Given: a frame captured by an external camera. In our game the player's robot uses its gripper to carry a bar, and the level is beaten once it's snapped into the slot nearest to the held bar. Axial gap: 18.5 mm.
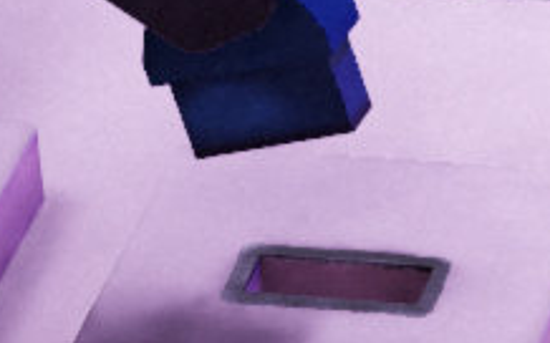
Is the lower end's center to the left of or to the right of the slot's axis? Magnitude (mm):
4 mm left
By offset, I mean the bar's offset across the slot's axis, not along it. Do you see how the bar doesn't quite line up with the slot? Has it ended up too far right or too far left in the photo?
It's ended up too far left.
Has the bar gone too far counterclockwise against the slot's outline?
No
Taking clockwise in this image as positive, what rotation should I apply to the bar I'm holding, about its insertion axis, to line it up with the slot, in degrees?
-3°
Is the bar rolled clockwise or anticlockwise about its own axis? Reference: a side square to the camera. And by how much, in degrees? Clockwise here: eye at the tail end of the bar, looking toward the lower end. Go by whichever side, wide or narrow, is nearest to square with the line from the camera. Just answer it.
27° clockwise
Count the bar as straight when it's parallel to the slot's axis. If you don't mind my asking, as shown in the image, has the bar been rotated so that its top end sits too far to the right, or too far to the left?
Its top end sits 14° too far to the left.
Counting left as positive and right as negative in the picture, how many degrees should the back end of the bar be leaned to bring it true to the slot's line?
-14°
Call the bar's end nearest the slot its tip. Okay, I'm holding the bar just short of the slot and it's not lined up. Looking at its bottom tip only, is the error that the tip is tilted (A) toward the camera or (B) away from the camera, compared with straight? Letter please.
A
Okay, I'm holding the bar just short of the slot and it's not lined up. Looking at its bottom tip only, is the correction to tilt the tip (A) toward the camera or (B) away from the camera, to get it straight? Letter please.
B
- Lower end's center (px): (284,132)
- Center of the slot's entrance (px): (338,279)
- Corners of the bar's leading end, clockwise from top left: (215,133), (372,105), (353,132), (195,159)
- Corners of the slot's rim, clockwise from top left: (259,253), (435,266), (418,305), (240,291)
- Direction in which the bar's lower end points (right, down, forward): [0.29, 0.89, 0.34]
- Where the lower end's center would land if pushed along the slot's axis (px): (297,280)
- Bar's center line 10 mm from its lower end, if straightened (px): (276,51)
